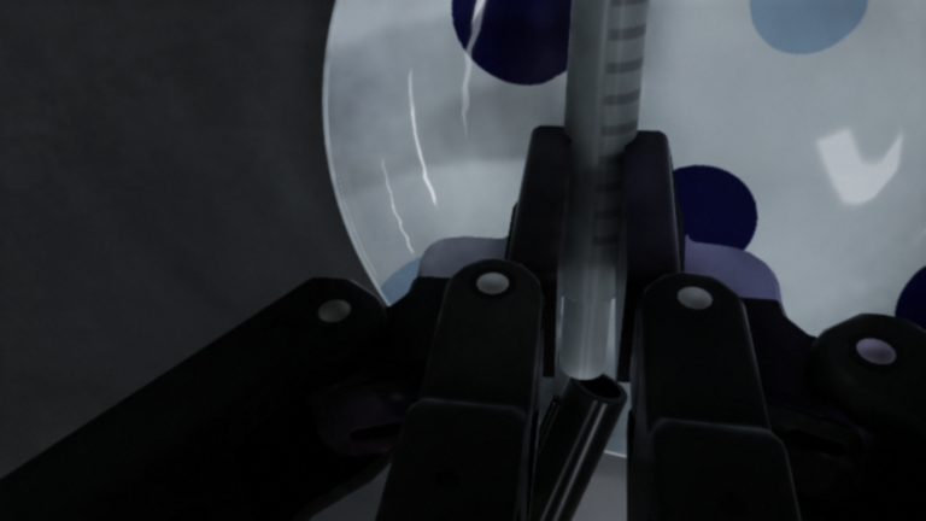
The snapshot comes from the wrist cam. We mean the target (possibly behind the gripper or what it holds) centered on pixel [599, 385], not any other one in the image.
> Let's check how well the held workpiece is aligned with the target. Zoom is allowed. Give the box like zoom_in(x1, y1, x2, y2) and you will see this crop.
zoom_in(440, 220, 690, 470)
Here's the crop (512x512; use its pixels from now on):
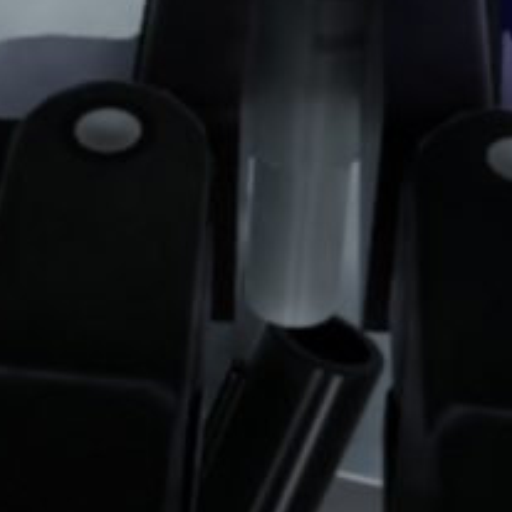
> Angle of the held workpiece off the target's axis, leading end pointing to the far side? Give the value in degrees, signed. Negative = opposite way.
16
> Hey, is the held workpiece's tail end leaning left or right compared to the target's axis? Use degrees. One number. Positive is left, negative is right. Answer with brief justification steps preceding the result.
Leading end at (291, 297)
30 mm back along its center line: (313, 16)
If it were straight, that would be at (419, 9)
The difference has a component of 90.5 px left
At about 11.92 px/mm, that's 90.5 / 11.92 = 7.6 mm
Its tail end leans asin(7.6 / 30) = 15° that way, so its leading end points right
So: 15
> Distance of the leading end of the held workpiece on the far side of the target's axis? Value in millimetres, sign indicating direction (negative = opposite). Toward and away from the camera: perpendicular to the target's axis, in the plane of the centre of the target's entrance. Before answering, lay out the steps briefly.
Leading end at (291, 297), target at (326, 337)
Gap along the axis ≈ 5.5 mm
Pushed straight in, it lands at (270, 346)
Its miss has a component of 31.3 px to the near side
Scale that way ≈ 4.57 px/mm
Offset = 31.3 / 4.57 = 6.8 mm
So: -6.8
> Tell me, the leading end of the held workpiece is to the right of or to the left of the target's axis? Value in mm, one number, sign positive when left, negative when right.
4.5
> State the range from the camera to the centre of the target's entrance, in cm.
16.4 cm
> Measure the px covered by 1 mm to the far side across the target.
4.4
